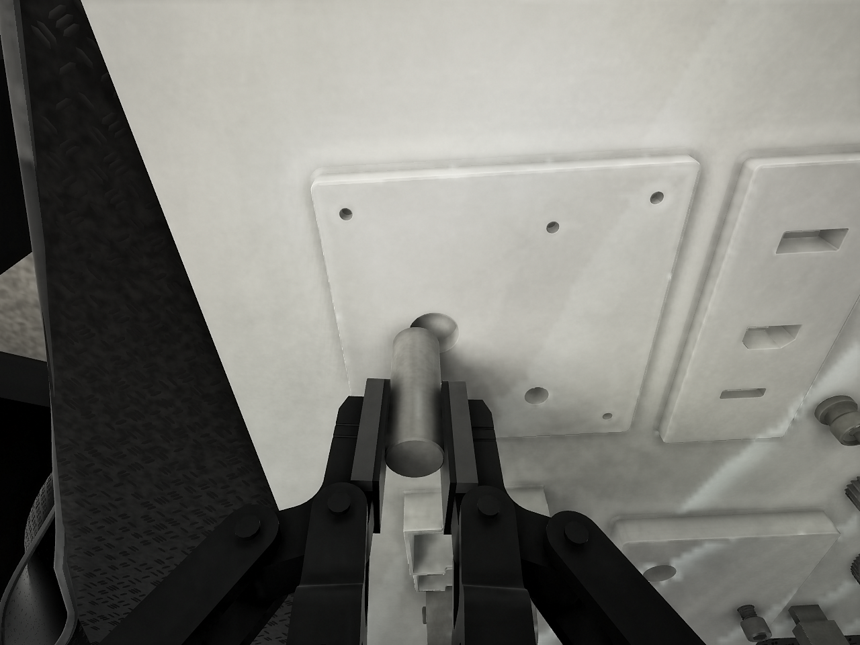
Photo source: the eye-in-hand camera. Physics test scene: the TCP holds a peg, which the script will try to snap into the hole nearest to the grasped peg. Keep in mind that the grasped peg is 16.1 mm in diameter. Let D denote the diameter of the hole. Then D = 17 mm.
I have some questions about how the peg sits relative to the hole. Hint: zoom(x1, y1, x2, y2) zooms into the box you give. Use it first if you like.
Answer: zoom(290, 270, 540, 520)
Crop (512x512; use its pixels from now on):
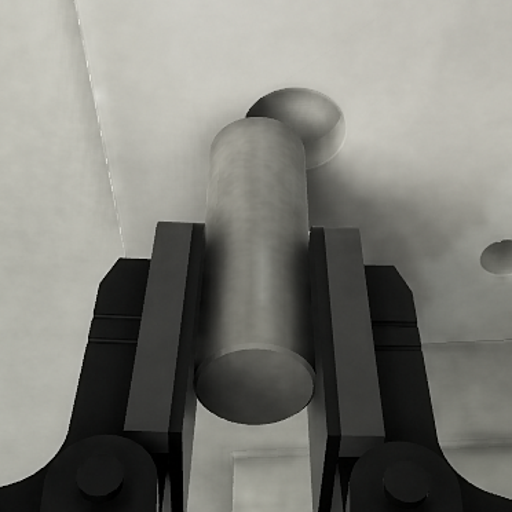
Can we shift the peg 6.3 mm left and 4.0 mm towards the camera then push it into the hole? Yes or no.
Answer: No. That move goes the wrong way. Shift the peg 6.3 mm right and 4.0 mm towards the camera. Then slide it straight in.
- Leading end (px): x=257, y=153
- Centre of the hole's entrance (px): x=294, y=130
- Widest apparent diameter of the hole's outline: 102 px
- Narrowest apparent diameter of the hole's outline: 81 px
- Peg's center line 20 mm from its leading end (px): x=256, y=233
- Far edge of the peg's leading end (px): x=258, y=189
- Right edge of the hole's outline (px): x=345, y=130
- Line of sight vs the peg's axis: 38°
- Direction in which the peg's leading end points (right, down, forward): [-0.02, -0.58, 0.82]
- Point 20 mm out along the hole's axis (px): x=297, y=209
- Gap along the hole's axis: 0.9 mm
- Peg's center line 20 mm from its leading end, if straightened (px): x=256, y=234
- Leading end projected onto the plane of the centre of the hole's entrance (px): x=257, y=150
